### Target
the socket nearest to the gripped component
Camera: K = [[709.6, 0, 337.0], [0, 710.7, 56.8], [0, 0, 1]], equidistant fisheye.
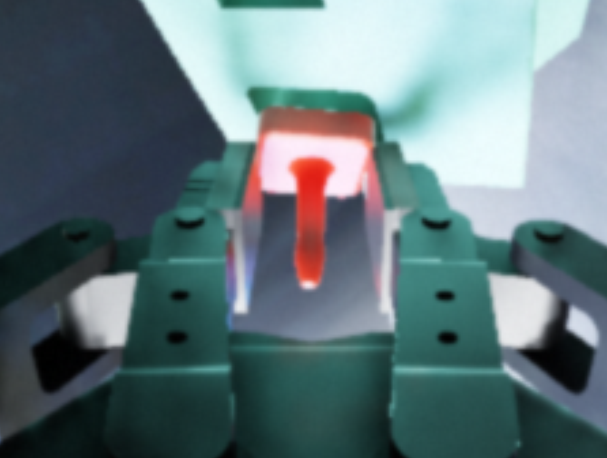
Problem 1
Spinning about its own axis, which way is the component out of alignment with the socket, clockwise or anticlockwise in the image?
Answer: It's out clockwise.
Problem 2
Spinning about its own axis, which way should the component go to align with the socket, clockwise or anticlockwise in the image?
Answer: It should go anticlockwise.
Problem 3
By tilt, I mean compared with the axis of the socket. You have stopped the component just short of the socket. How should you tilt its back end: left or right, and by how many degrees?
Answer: Left, 9.0°
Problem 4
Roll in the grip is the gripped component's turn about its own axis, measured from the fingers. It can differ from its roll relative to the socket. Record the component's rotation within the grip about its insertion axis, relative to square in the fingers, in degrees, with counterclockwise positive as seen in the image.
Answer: -7.0°
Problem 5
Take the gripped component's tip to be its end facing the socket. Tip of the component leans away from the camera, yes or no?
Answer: Yes
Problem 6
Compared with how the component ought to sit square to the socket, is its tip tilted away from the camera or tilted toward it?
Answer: Away from the camera
